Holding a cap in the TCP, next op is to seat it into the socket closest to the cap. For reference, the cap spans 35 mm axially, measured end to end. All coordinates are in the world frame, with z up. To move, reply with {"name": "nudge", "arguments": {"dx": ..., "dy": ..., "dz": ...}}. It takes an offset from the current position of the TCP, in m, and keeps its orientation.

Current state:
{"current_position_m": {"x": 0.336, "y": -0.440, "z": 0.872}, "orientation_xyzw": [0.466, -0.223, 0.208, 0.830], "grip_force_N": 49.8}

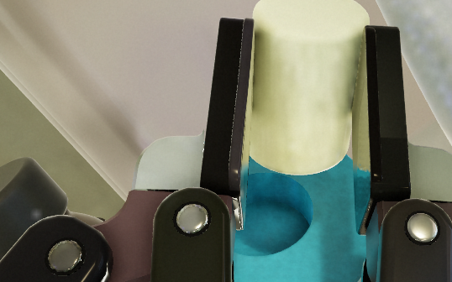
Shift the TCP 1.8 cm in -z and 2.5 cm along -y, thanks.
{"name": "nudge", "arguments": {"dx": 0.000, "dy": -0.025, "dz": -0.018}}

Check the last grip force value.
49.8 N
